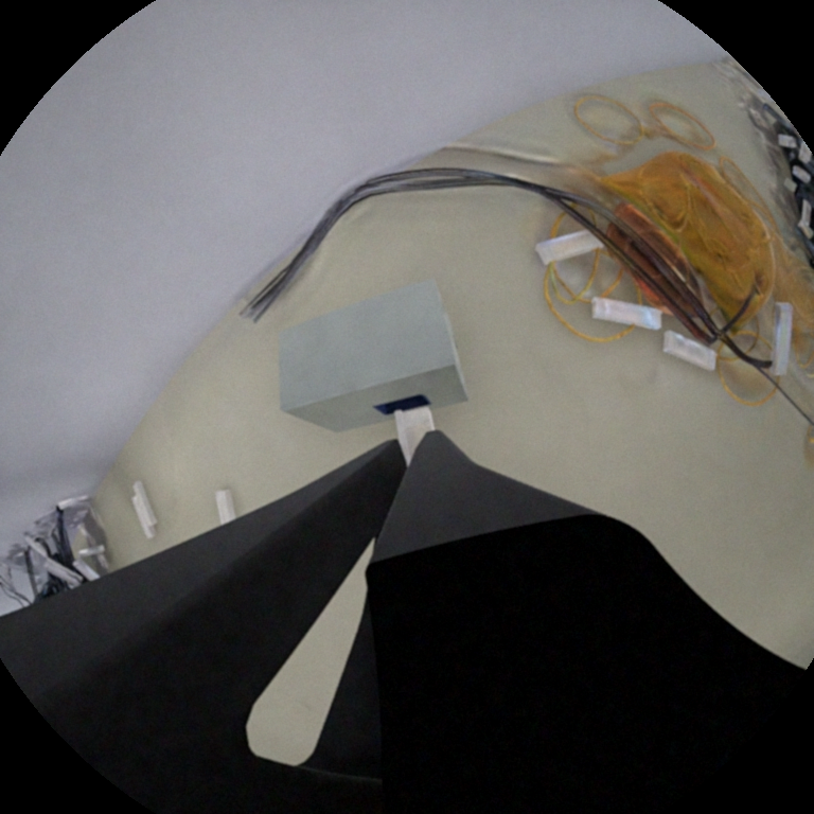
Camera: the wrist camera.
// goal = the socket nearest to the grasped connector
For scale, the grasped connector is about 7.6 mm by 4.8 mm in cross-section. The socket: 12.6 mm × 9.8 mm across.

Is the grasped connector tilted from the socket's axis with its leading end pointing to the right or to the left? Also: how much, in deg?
0 degrees
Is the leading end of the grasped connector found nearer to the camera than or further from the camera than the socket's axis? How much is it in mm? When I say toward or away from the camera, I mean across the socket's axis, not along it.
10 mm nearer
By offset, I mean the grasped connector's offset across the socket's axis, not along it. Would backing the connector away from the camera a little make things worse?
No
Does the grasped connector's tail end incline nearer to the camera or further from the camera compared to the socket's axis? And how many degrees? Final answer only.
1 degree nearer
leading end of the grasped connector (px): [412, 410]
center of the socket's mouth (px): [403, 405]
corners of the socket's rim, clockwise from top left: [374, 406], [421, 394], [429, 404], [386, 414]
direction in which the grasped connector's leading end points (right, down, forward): [-0.17, -0.93, 0.32]
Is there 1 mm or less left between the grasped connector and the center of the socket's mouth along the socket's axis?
no
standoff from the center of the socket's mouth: 5 mm
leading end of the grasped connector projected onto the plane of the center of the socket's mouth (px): [409, 391]
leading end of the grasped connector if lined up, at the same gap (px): [406, 422]
